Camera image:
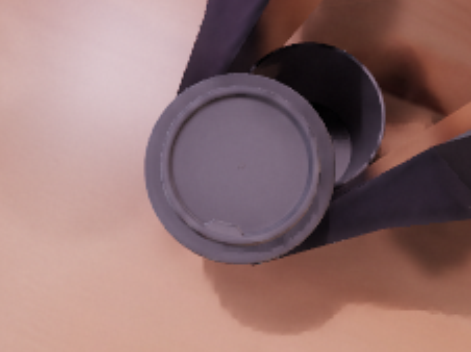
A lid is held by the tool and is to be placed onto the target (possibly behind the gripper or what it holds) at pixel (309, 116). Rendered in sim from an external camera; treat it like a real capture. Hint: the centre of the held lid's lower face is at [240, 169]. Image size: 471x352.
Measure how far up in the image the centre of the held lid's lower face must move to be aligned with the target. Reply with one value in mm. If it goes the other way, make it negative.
11.8
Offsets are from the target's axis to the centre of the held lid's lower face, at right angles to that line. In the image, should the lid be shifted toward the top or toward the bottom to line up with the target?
Toward the top
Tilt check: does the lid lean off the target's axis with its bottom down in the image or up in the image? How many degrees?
up, 2°
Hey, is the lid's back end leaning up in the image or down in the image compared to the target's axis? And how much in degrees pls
down, 2°
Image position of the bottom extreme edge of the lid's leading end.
[239, 264]
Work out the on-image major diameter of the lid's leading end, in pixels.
191 px
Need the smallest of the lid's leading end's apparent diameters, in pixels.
188 px
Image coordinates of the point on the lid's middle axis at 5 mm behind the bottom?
[240, 166]
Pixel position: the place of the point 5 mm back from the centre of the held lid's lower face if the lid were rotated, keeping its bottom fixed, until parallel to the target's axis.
[239, 165]
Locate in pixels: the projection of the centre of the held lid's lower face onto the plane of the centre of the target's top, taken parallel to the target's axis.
[241, 174]
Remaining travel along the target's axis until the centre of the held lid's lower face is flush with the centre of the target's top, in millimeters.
Can't tell exactly from nearly end-on: about 0 to 12 mm. A side view would settle it.
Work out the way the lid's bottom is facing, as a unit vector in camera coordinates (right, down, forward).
[-0.06, 0.06, 1.00]
